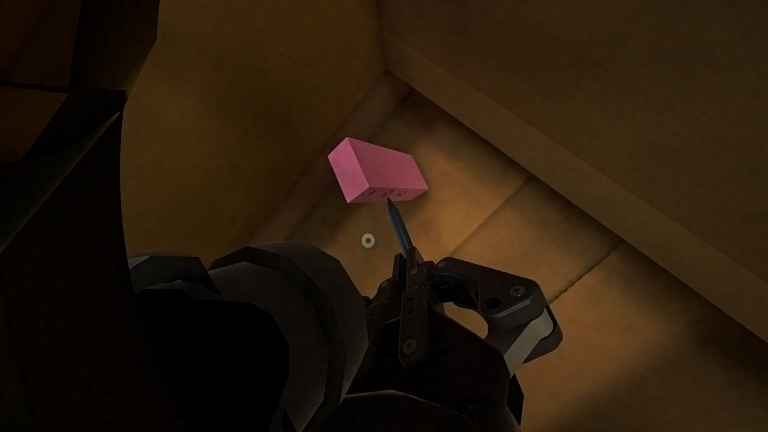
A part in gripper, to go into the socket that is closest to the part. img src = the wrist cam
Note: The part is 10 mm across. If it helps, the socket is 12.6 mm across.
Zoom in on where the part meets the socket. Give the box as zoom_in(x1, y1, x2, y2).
zoom_in(340, 150, 440, 250)
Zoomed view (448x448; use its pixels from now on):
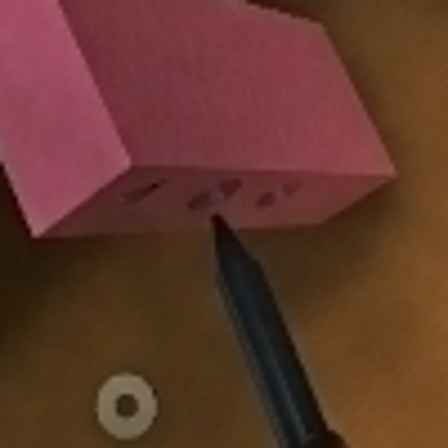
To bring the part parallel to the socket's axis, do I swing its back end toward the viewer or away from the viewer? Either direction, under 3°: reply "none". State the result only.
Away
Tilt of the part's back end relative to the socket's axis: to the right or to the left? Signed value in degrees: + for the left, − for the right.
3
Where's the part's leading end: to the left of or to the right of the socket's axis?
Left
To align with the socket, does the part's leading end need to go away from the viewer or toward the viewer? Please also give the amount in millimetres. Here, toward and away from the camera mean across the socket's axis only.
Unclear from this view: probably between 15.0 mm toward and 1.0 mm toward. I'd look again from closer, or from another side.
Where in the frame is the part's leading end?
[215, 214]
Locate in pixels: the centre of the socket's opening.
[214, 194]
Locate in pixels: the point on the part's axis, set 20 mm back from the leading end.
[247, 295]
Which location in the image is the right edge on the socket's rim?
[242, 181]
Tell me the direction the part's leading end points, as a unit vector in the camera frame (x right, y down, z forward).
[-0.32, -0.85, 0.41]
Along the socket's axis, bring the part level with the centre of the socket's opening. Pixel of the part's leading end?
[210, 203]
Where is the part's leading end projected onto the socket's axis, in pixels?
[220, 206]
